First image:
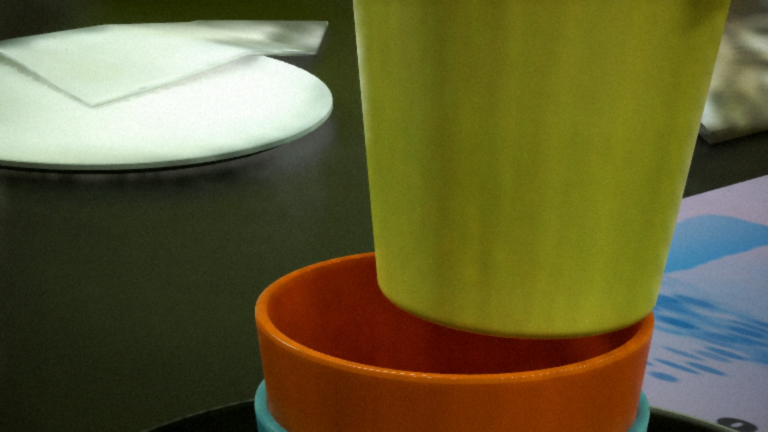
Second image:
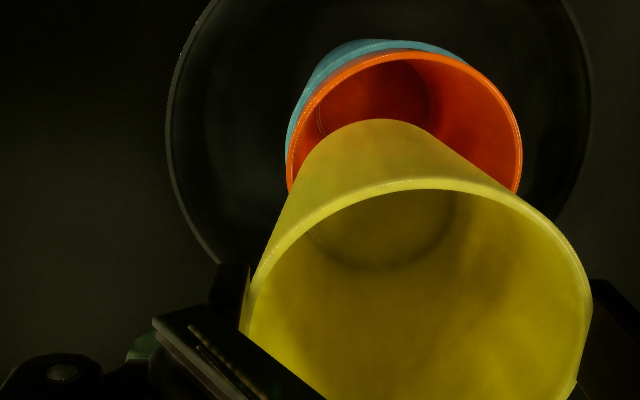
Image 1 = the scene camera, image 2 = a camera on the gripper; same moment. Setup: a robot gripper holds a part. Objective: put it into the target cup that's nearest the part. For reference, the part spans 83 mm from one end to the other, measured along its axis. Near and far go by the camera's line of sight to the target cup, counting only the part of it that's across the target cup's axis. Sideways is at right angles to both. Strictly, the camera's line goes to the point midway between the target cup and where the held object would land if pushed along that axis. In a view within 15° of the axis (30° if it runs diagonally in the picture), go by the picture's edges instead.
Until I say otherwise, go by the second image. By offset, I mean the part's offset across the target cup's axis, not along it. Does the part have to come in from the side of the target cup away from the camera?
Yes
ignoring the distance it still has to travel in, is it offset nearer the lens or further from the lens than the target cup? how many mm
further from the lens, 3.6 mm
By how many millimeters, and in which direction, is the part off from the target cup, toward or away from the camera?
3.6 mm away from the camera
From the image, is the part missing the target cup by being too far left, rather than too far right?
Yes
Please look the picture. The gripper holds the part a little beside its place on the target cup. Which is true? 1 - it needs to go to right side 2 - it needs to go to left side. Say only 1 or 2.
1
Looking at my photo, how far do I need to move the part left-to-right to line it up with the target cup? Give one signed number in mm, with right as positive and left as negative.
+12.2 mm
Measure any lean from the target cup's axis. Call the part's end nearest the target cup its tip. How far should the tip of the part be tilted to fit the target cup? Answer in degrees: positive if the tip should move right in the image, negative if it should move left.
-2°
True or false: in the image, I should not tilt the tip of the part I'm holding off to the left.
False
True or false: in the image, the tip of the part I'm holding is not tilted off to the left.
True
